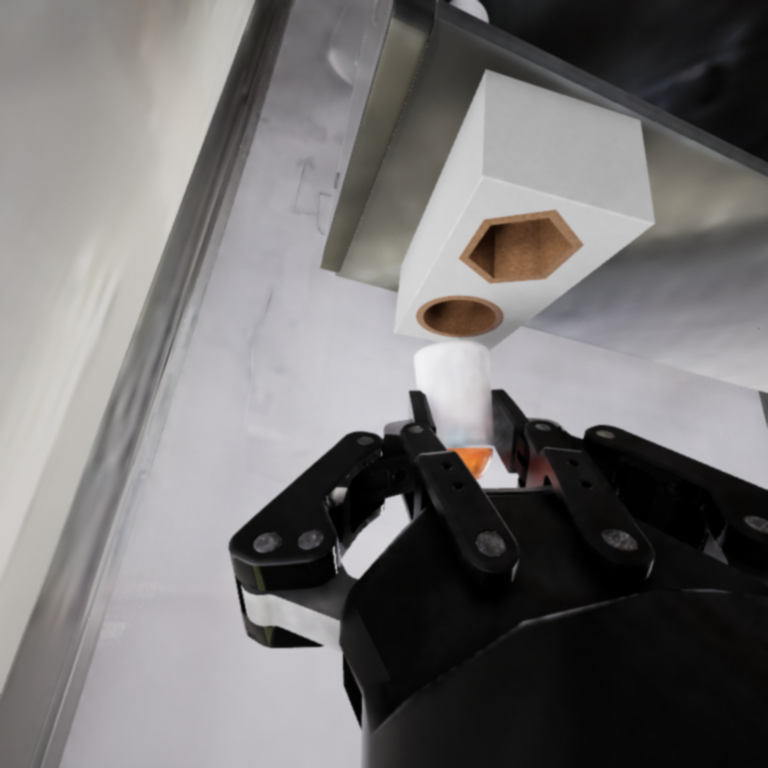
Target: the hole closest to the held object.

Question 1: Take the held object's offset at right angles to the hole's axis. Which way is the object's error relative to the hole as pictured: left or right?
Left
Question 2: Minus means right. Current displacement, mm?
3.1 mm
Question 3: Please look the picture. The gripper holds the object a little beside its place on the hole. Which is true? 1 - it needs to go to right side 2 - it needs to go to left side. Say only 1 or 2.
1
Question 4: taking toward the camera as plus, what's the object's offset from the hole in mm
+7.3 mm
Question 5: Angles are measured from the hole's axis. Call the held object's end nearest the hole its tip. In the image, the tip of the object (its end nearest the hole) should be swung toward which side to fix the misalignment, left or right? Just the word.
right
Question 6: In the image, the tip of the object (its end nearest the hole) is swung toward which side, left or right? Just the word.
left
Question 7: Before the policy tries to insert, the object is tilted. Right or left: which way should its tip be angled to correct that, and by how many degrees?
Right, 7 degrees
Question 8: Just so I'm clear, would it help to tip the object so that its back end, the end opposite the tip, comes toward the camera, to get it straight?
Yes
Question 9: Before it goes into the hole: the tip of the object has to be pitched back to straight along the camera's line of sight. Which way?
Away from the lens
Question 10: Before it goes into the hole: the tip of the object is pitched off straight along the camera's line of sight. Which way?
Toward the lens
